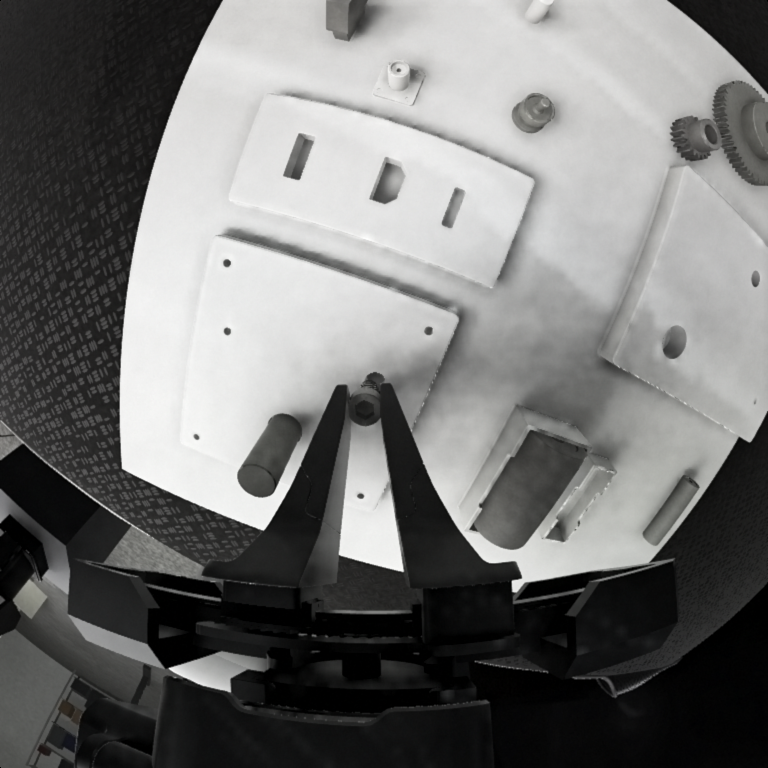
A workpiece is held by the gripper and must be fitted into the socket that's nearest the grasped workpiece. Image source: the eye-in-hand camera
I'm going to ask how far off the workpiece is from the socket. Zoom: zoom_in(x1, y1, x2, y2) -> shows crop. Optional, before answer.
zoom_in(330, 340, 430, 440)
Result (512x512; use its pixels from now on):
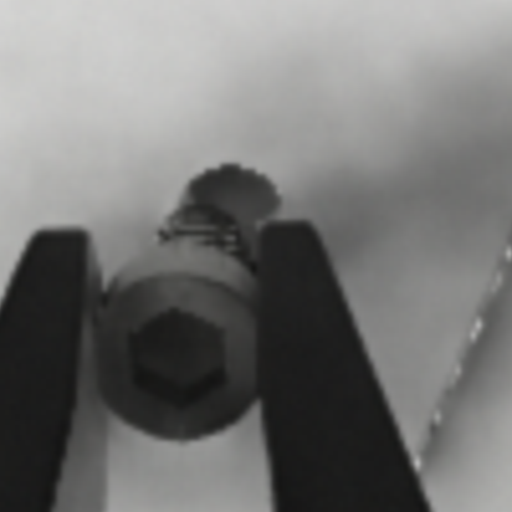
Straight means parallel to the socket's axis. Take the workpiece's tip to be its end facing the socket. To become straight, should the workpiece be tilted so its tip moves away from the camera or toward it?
It should be tilted so its tip moves toward the camera.
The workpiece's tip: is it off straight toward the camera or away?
Away, by 7°.
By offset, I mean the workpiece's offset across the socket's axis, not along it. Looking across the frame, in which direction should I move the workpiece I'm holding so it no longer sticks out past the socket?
To the right.
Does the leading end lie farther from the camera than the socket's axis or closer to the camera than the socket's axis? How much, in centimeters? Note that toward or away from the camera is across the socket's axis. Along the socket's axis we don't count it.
farther, 0.32 cm
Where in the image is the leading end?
(199, 250)
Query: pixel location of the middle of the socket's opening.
(230, 216)
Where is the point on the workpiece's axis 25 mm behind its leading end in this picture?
(180, 344)
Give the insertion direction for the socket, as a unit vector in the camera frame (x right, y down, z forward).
[0.04, -0.37, 0.93]
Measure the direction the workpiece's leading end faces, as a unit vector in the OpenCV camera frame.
[0.02, -0.26, 0.97]
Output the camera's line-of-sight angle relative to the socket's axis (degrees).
22°
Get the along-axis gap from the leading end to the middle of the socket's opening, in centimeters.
0.06 cm
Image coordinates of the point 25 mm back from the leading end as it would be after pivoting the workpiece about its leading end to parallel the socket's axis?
(174, 381)
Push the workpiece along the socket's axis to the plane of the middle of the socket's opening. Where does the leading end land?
(200, 247)
